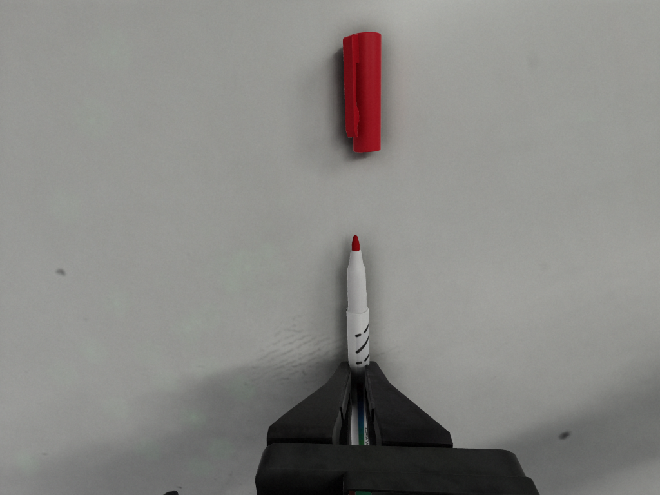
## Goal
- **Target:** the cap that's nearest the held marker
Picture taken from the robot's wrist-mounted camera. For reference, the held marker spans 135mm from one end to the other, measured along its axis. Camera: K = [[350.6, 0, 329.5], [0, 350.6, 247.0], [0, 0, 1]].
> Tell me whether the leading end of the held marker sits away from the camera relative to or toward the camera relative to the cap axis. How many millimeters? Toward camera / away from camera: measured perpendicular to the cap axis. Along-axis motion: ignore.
Hard to tell from this view: somewhere between 10.0 mm toward and 7.0 mm away. I'd look again from closer, or from another side.
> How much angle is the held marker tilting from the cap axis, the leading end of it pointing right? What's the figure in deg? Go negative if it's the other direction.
+1
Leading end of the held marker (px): (355, 235)
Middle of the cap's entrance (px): (367, 150)
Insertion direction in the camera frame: [-0.07, -0.93, -0.35]
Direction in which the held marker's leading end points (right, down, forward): [-0.05, -0.95, -0.32]
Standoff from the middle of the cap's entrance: 34.2 mm
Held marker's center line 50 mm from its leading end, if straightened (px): (359, 334)
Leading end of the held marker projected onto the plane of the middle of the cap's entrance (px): (351, 152)
